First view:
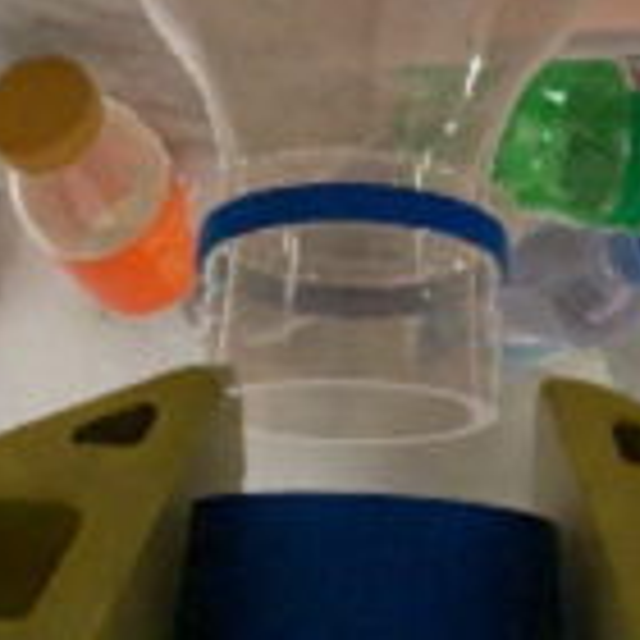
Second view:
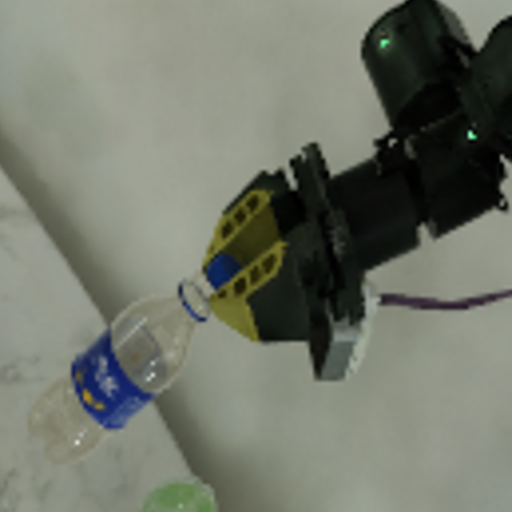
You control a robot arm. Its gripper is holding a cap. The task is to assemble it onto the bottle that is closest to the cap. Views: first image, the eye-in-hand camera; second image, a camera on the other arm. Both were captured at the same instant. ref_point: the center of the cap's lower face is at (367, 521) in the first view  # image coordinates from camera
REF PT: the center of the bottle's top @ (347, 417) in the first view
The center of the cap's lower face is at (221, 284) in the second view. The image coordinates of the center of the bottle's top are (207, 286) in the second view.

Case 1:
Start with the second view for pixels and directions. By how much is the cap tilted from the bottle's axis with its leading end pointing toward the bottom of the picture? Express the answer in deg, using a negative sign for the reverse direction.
0
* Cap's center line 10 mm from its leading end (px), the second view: (231, 273)
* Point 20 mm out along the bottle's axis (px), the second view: (228, 264)
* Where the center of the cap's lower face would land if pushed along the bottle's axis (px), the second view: (213, 292)
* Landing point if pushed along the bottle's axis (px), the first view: (371, 405)
